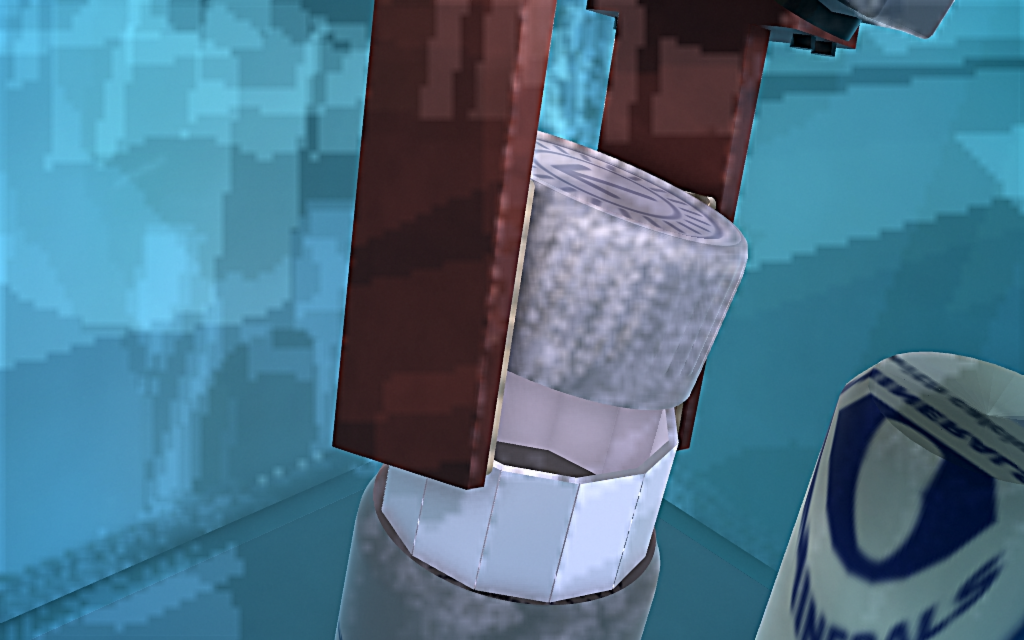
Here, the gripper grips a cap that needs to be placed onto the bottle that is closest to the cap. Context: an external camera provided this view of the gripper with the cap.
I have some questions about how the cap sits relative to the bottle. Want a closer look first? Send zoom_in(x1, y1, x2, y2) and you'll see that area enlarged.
zoom_in(160, 30, 710, 580)
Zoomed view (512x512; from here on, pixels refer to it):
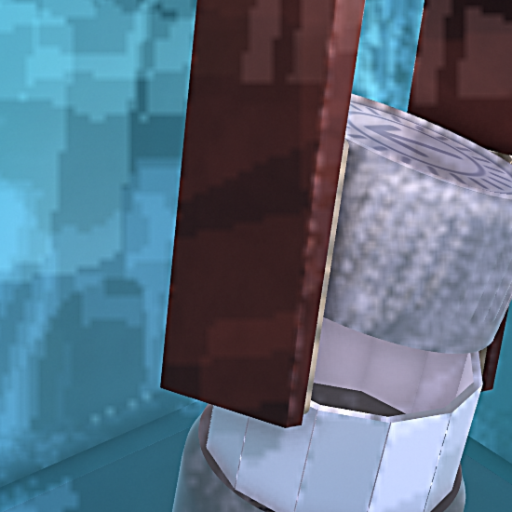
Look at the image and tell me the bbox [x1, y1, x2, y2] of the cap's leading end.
[214, 214, 492, 354]
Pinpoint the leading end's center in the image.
[355, 280]
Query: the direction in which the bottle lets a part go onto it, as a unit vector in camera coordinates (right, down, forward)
[-0.19, 0.86, 0.47]
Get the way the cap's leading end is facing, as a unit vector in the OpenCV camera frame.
[-0.37, 0.89, 0.28]
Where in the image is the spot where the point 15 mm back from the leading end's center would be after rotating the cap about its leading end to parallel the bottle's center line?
[374, 195]
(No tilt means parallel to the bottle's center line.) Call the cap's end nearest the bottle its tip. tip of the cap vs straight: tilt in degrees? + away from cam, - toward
-11.8°
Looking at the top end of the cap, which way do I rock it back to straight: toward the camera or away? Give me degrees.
Toward the camera, 11.8°
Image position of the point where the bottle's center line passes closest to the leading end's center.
[364, 305]
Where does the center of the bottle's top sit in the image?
[355, 343]
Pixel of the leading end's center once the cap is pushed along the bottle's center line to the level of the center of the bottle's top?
[346, 317]
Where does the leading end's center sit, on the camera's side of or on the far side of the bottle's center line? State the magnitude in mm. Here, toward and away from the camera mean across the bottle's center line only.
7.1 mm to the far side
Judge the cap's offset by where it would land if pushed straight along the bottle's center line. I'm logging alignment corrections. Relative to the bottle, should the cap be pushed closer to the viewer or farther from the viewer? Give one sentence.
It should be pushed closer to the viewer.
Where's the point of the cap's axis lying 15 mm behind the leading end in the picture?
[391, 194]
